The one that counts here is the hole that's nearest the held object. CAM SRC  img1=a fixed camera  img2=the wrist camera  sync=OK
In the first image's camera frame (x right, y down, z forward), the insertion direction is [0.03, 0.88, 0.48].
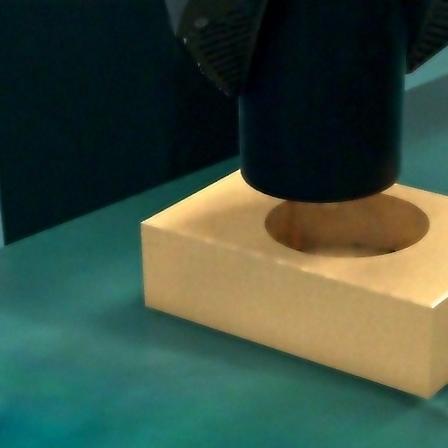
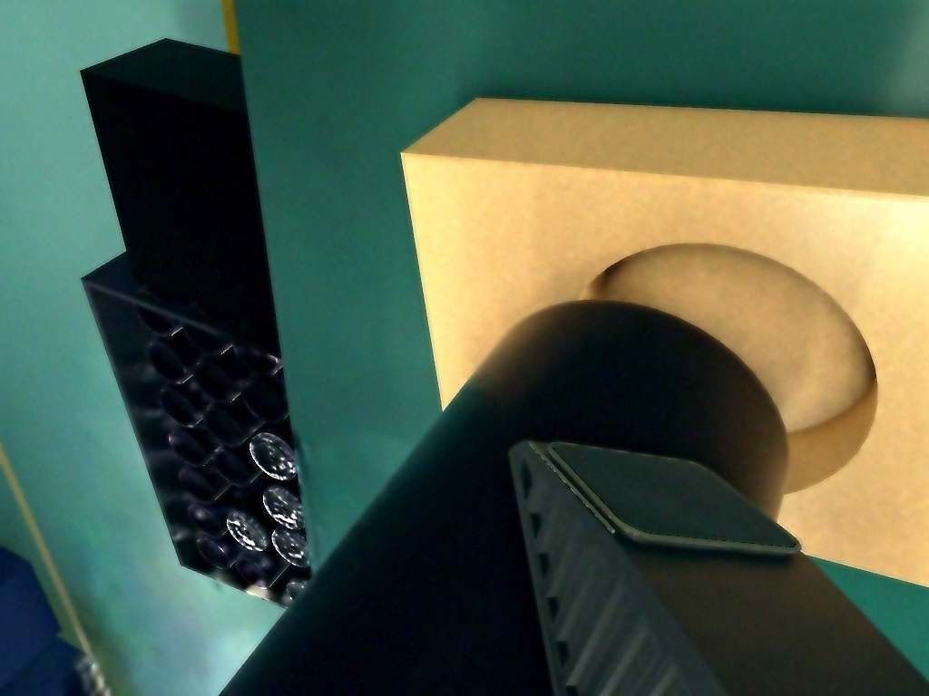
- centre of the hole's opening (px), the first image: [346, 222]
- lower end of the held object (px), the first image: [320, 170]
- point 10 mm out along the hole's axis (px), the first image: [347, 198]
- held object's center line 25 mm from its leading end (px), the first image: [321, 108]
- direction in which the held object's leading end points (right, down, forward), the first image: [0.03, 0.87, 0.48]
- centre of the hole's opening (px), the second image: [707, 380]
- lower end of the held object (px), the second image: [625, 432]
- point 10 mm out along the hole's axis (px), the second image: [695, 409]
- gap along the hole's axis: 19.2 mm
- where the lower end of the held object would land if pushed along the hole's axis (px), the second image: [655, 376]
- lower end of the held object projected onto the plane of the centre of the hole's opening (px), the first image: [320, 217]
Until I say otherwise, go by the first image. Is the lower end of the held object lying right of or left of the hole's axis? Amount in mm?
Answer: 10.0 mm left
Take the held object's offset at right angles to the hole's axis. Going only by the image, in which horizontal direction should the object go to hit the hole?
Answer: Rightward
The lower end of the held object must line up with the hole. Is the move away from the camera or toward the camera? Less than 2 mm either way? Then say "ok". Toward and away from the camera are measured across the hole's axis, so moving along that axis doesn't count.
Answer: toward
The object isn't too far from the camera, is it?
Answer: Yes, it is.
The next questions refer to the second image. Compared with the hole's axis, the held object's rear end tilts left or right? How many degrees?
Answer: 0°
